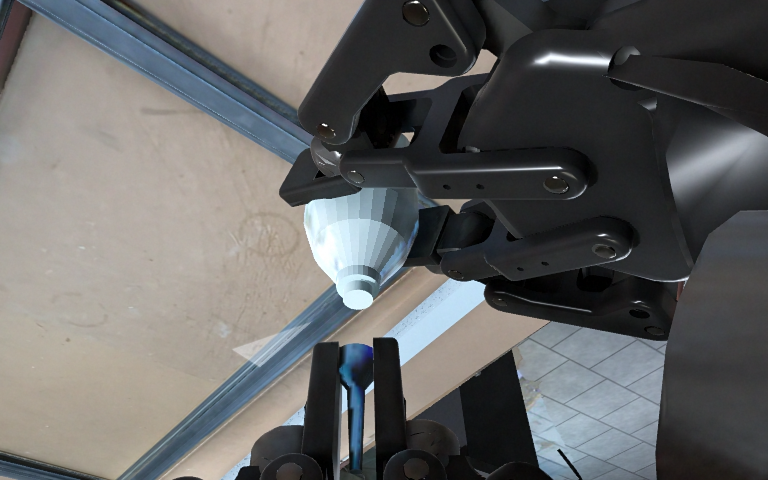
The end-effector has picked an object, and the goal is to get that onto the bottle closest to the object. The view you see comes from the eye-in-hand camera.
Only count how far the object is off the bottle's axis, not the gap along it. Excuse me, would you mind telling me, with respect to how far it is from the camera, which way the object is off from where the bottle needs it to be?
Too far from the camera
